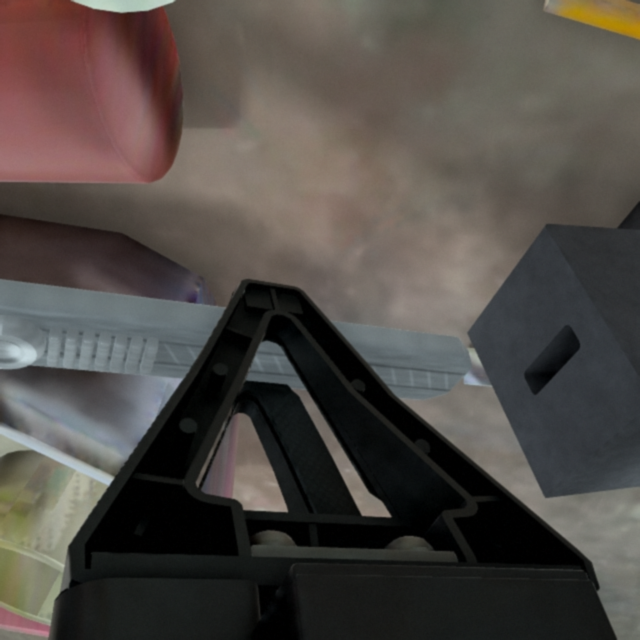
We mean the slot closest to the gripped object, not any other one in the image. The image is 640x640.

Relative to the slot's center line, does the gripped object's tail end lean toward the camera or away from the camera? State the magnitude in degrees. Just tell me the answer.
3° away
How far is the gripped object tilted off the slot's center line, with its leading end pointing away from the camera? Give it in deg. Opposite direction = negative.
-3
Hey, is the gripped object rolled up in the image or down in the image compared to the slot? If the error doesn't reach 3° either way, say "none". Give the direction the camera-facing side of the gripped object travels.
down
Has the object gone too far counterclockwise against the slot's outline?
No
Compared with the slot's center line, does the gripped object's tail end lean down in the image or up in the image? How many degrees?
7° up
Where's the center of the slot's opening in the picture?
x=550, y=360
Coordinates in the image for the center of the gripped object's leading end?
x=458, y=371
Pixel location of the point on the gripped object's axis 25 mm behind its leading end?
x=363, y=361
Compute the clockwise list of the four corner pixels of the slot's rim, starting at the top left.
x=568, y=322, x=582, y=346, x=534, y=397, x=522, y=373
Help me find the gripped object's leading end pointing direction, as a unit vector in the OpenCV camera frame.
[0.93, 0.12, 0.34]
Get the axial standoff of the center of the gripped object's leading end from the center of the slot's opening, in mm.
28.1
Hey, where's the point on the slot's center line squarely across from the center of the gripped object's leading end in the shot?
x=458, y=363
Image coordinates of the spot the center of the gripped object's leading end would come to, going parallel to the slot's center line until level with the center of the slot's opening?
x=550, y=368
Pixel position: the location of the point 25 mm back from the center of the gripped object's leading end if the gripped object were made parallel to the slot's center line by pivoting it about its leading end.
x=365, y=374
